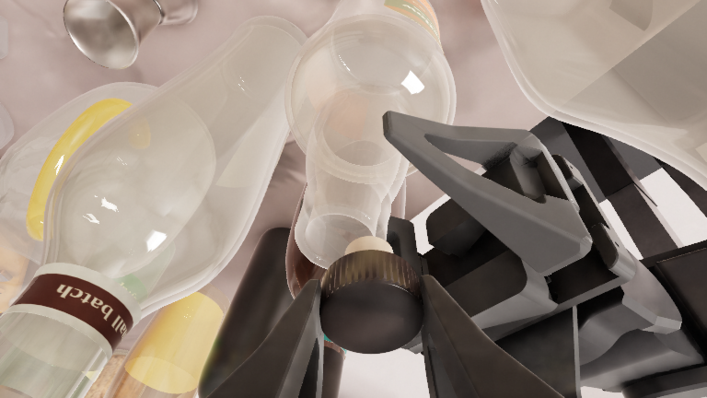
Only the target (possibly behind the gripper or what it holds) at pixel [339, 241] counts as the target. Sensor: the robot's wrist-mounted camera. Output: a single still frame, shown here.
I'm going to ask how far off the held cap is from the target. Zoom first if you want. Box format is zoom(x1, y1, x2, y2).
zoom(260, 148, 510, 398)
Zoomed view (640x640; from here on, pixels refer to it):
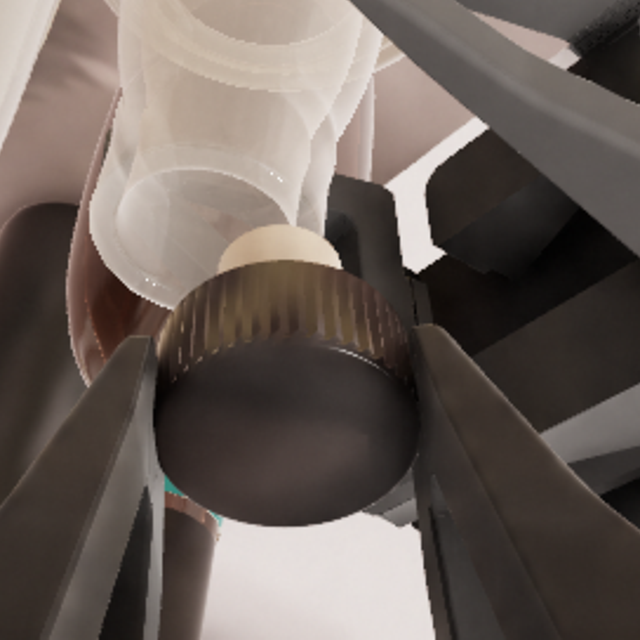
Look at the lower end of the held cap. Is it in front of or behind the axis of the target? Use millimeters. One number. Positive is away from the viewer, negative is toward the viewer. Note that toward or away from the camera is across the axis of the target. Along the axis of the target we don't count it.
0.1
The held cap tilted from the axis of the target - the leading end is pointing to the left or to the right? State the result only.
left
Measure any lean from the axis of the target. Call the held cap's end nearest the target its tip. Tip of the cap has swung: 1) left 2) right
1
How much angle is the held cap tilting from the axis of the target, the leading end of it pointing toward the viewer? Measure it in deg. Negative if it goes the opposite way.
-8
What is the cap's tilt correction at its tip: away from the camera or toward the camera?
The tip needs 8° toward the camera.
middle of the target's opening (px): [203, 240]
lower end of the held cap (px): [279, 269]
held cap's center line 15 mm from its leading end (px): [283, 356]
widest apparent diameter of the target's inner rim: 181 px
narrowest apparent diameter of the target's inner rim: 127 px
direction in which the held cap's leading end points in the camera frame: [0.01, -0.52, 0.85]
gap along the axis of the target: 2.7 mm
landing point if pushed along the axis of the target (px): [281, 254]
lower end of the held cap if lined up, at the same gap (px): [200, 255]
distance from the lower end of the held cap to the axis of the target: 10.1 mm
